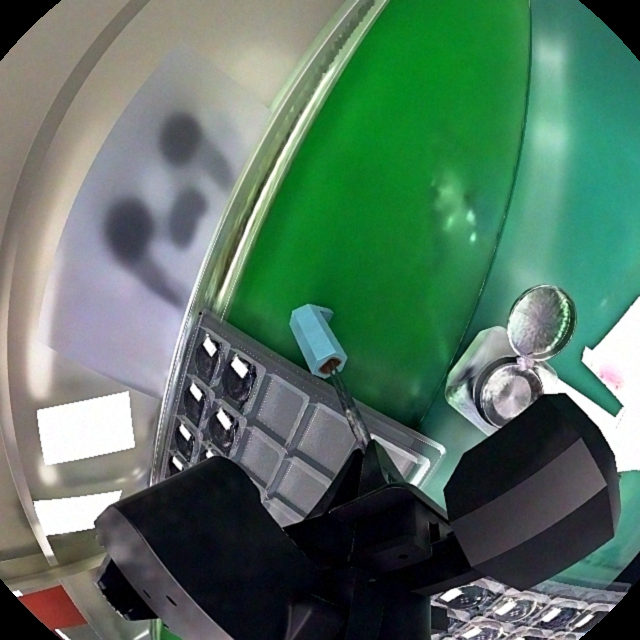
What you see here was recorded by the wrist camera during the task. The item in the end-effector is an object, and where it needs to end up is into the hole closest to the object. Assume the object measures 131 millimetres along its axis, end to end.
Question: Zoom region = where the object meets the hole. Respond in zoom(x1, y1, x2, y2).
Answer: zoom(280, 330, 380, 430)
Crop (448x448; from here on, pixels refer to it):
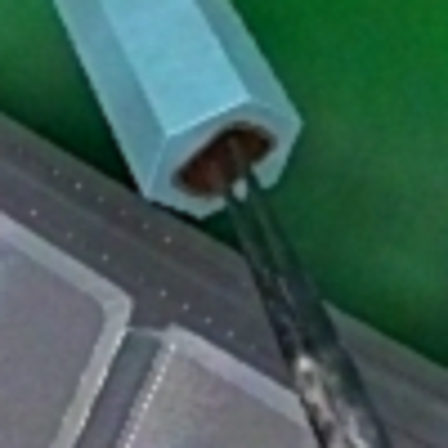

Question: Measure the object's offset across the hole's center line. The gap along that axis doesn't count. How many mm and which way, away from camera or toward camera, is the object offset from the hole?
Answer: 4 mm toward the camera.

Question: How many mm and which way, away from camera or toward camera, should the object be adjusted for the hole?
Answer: 4 mm away from the camera.

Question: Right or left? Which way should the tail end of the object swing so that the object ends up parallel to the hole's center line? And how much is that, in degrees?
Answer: right, 3°

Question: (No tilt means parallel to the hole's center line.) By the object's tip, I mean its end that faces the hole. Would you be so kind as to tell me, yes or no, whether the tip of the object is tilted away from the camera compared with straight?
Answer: No

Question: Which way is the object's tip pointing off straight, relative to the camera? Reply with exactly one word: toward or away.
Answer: toward
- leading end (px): (223, 151)
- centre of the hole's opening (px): (224, 161)
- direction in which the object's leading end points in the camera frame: [-0.33, -0.69, 0.65]
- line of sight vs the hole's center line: 54°
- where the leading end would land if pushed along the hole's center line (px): (220, 146)
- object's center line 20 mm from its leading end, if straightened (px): (275, 249)
